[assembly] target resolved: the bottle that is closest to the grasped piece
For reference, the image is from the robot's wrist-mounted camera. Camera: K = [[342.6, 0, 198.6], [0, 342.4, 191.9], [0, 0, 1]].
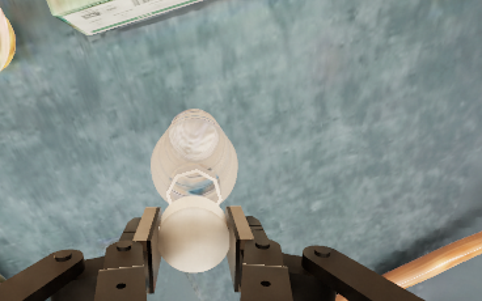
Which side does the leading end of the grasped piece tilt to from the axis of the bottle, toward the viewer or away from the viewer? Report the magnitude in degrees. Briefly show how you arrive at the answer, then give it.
If it were straight, the grasped piece would be seen about 22° from end-on
It's seen about 25° from end-on
Its back end leans 25 - 22 = 3° away from the viewer, so its leading end points toward the viewer
Final answer: 3° toward
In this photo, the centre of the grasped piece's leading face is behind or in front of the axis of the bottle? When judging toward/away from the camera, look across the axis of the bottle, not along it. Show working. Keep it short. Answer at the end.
Leading end at (193, 227), bottle at (194, 196)
Gap along the axis ≈ 2.4 mm
Pushed straight on, it lands at (193, 225)
Its miss has a component of 28.9 px away from the viewer
Scale that way ≈ 2.09 px/mm
Offset = 28.9 / 2.09 = 13.8 mm
Final answer: behind
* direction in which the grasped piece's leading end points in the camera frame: [-0.01, -0.33, 0.94]
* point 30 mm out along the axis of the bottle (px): (193, 220)
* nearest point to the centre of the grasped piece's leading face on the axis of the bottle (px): (194, 198)
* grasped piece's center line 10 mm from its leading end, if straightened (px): (193, 236)
